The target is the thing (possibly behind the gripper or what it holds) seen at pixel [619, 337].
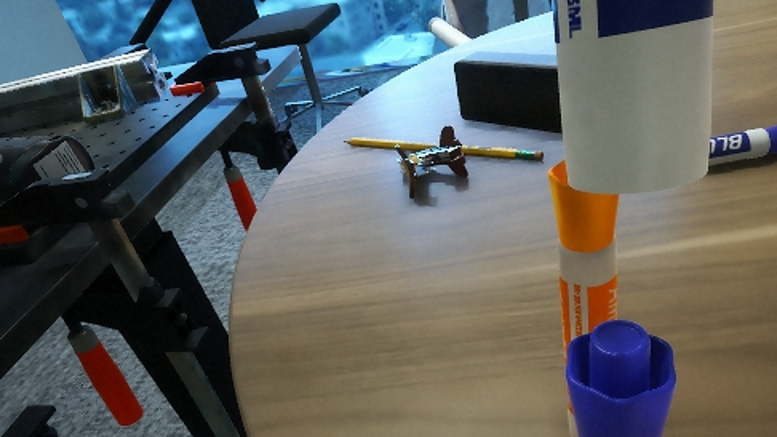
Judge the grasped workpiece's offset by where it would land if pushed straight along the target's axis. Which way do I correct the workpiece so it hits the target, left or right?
left
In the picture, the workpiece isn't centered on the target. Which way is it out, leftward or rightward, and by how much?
Rightward, 1.8 mm
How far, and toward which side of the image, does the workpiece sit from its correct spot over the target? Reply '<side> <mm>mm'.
right 1.8mm
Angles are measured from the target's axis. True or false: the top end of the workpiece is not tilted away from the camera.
False
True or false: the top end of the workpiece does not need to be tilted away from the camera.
True
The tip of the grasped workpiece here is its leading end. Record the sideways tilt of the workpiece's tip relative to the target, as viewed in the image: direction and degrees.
Right, 3°
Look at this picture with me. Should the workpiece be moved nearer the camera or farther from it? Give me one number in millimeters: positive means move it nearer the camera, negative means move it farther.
-5.7 mm
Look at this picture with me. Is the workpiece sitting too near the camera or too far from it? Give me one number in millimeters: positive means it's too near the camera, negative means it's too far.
+5.7 mm
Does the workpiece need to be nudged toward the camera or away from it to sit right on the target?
Away from it
